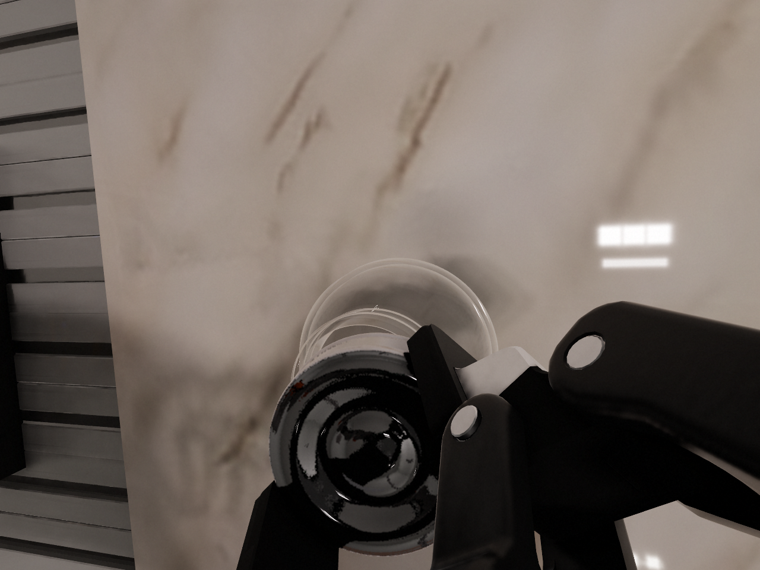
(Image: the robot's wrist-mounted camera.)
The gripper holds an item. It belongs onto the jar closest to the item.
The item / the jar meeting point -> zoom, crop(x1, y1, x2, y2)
crop(170, 130, 590, 550)
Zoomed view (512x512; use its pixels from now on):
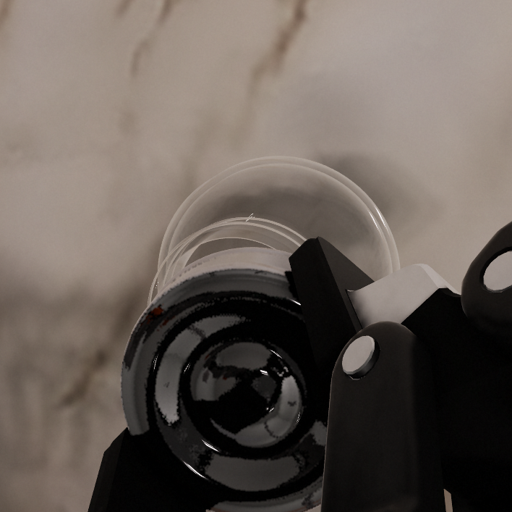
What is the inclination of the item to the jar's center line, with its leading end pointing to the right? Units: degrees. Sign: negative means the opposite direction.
-6
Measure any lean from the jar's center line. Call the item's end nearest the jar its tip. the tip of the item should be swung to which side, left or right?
right
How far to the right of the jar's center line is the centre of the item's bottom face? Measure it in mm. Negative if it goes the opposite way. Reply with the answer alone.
9
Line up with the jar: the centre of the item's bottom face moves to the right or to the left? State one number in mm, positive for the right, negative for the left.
-9
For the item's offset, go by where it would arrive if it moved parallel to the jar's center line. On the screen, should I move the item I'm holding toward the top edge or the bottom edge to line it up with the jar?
top
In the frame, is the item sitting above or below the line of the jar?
Below
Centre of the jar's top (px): (235, 325)
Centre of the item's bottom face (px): (256, 367)
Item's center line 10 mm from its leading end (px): (249, 389)
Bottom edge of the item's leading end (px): (256, 482)
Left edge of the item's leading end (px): (137, 360)
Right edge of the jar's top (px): (334, 335)
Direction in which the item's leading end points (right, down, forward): [0.14, -0.11, 0.98]
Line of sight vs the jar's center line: 26°
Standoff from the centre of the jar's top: 14 mm
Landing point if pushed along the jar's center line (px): (270, 343)
